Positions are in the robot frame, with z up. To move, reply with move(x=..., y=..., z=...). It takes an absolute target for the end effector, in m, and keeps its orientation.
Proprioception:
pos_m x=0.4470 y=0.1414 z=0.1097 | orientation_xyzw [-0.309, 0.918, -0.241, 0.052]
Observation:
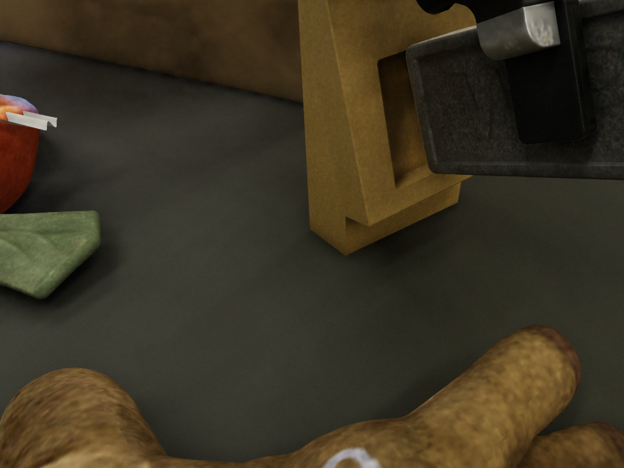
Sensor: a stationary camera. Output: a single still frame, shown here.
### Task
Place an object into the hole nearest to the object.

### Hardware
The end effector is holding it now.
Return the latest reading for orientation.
[-0.309, 0.918, -0.241, 0.052]
